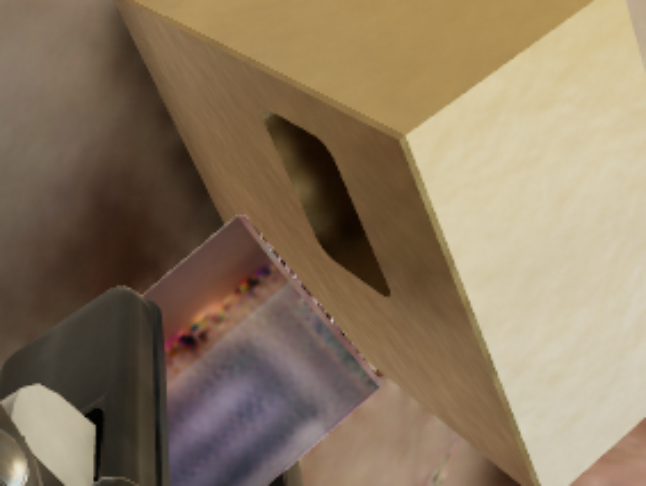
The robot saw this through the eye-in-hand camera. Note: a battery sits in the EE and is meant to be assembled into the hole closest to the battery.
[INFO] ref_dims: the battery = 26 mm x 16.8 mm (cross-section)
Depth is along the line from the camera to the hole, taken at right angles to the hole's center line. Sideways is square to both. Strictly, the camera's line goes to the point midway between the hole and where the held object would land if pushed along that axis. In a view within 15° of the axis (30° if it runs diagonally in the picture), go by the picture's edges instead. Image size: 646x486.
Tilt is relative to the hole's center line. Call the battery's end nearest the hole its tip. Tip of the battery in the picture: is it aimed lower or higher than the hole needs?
higher
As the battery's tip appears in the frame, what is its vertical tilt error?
Tip tilted up
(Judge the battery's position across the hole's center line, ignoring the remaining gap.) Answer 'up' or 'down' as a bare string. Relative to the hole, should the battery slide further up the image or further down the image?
up
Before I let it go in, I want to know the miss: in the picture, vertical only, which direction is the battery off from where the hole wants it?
Down
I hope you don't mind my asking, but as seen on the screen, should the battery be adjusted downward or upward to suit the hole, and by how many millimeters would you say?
Upward, 9 mm
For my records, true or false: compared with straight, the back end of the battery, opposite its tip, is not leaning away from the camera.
False
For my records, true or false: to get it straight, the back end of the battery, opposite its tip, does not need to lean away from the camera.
True
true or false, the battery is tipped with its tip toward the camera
true
